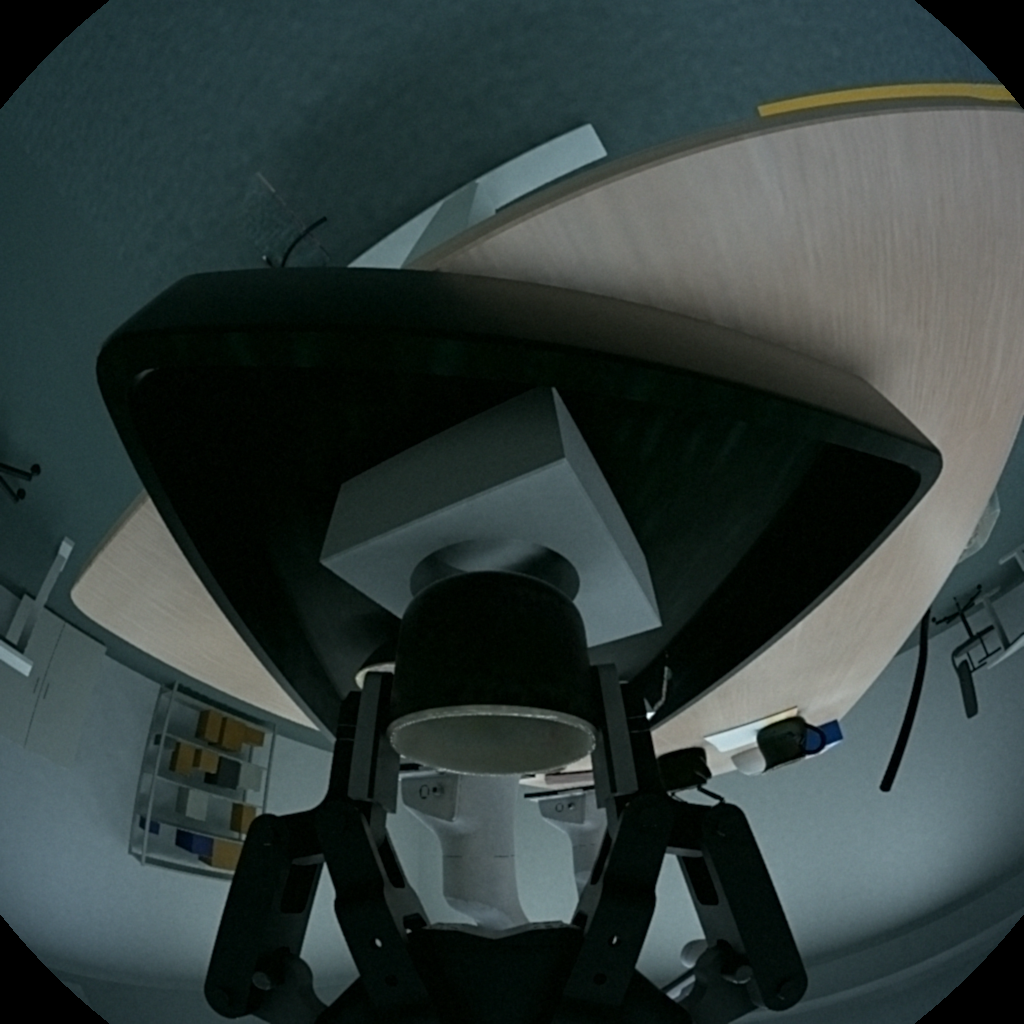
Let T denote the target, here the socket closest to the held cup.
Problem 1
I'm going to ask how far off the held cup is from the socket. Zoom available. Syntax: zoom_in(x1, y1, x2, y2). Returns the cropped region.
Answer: zoom_in(300, 380, 720, 800)
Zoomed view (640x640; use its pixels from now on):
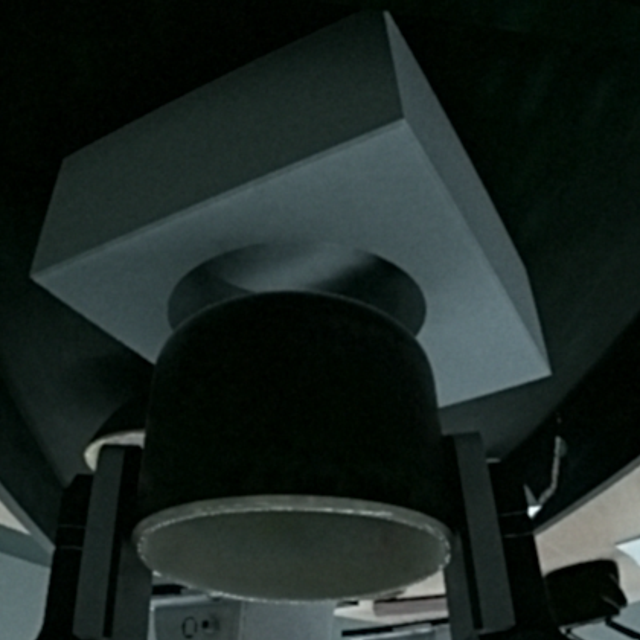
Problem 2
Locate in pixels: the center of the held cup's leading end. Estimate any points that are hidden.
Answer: (293, 364)
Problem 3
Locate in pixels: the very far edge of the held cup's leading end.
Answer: (295, 424)
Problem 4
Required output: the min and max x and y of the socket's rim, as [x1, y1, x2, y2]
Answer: [167, 240, 425, 381]
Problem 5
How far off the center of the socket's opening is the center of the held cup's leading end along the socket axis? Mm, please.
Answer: 12.2 mm
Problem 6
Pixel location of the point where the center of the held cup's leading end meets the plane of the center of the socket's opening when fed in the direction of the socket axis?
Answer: (293, 315)
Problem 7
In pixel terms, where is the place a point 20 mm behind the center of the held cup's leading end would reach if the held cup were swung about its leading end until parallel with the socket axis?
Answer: (295, 452)
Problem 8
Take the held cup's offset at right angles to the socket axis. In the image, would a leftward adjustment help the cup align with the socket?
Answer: No
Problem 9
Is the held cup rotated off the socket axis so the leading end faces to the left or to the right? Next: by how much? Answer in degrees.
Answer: 1° right
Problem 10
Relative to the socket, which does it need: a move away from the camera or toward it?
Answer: away
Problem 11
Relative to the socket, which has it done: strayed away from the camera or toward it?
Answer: toward
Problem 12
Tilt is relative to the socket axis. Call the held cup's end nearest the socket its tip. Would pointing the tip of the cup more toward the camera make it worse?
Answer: No
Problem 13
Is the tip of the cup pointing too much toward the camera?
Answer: No
